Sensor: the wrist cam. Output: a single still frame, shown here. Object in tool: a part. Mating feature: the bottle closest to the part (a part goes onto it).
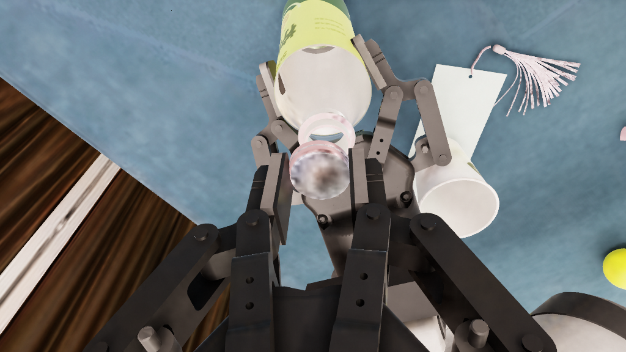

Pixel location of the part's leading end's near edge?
(320, 139)
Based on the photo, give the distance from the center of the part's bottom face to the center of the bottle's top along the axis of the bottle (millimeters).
29.8 mm
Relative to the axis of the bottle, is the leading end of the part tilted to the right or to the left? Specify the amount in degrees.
right, 0.8 degrees
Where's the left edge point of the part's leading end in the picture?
(289, 164)
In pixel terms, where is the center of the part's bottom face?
(319, 166)
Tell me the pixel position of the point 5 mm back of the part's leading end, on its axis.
(319, 172)
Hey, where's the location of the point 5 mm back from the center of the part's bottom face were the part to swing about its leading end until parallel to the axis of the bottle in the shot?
(319, 172)
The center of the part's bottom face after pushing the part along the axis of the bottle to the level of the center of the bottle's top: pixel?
(321, 133)
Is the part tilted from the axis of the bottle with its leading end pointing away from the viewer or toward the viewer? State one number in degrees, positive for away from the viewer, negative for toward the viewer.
-0.5
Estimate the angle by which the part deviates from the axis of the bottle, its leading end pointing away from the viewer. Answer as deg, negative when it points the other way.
-0.5
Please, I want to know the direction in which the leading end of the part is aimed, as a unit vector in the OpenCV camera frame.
[0.06, -0.59, 0.80]
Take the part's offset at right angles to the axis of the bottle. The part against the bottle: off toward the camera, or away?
toward the camera
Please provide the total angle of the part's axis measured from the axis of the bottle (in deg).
0.9 degrees
